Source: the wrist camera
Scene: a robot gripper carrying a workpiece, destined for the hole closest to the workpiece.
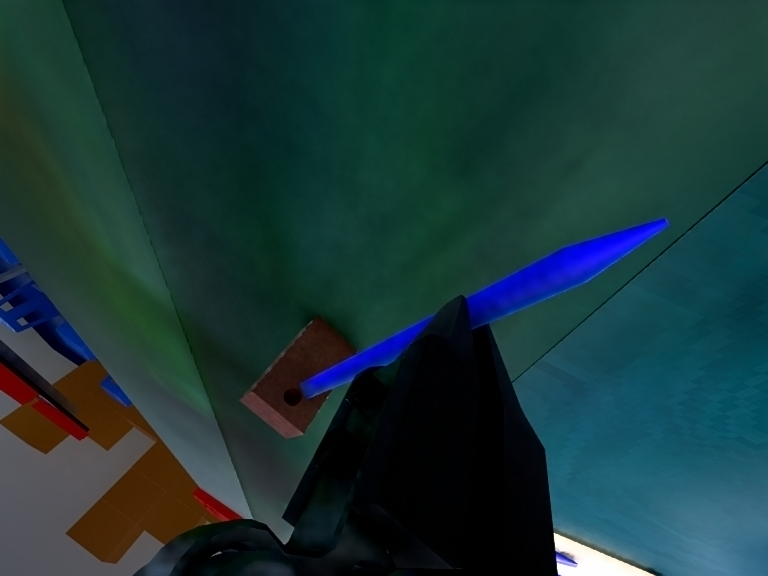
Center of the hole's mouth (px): (292, 396)
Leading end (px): (303, 391)
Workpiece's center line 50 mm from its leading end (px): (355, 367)
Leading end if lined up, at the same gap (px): (299, 393)
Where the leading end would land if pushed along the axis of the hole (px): (296, 394)
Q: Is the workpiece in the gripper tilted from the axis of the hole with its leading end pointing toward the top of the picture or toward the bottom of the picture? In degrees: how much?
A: Up, 0.6 degrees
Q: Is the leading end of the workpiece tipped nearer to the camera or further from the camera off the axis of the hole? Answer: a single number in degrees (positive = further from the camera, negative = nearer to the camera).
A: -0.9
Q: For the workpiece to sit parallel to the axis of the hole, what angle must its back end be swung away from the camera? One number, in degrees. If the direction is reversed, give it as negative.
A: -0.9
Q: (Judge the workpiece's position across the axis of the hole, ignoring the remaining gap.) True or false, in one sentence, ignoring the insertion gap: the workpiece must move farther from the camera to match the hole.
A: False, it must not move farther from the camera.
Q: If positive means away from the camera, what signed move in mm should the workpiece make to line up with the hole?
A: -2.4 mm
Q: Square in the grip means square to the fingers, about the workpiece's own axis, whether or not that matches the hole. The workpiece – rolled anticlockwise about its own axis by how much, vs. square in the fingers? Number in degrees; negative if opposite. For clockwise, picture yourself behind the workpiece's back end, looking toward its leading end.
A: -24.9
